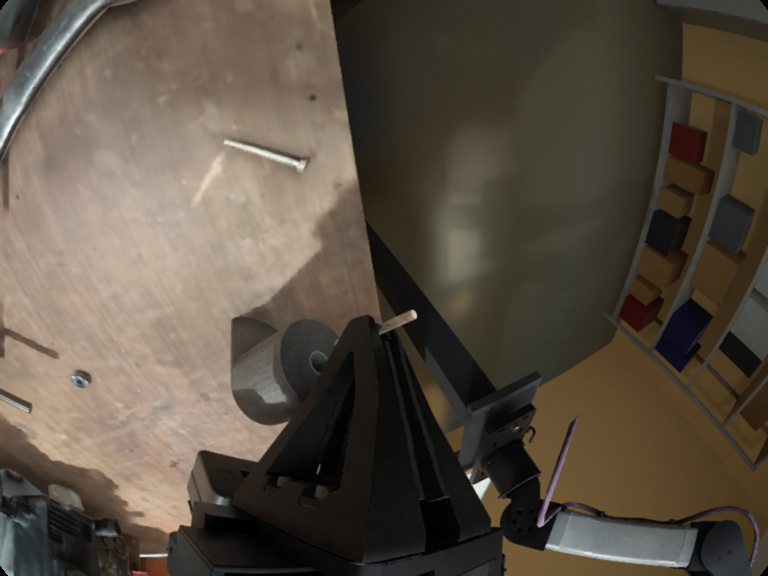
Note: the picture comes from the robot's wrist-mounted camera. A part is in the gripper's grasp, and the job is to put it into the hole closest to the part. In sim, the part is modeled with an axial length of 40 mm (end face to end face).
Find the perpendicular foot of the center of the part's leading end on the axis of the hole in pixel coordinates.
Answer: [345, 351]
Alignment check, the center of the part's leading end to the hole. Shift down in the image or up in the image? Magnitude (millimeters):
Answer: down, 3 mm
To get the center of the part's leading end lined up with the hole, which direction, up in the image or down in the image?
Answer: down
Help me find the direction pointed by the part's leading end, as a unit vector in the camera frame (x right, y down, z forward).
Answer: [-0.70, 0.39, 0.60]
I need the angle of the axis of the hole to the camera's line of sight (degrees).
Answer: 45 degrees
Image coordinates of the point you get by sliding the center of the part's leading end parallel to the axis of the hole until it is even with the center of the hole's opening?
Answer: [314, 358]
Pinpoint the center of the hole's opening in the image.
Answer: [319, 363]
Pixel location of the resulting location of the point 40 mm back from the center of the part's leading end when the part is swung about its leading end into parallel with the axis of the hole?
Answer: [418, 309]
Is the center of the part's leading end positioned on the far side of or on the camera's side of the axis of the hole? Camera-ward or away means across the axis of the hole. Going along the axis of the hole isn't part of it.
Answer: camera's side
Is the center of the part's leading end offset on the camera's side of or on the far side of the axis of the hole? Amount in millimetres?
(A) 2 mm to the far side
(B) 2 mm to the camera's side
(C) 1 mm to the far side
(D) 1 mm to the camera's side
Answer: B
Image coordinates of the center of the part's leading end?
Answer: [340, 346]
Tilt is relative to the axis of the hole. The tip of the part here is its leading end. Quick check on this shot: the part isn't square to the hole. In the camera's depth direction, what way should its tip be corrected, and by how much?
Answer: Toward the camera, 7°
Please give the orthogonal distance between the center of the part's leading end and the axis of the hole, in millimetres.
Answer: 3 mm
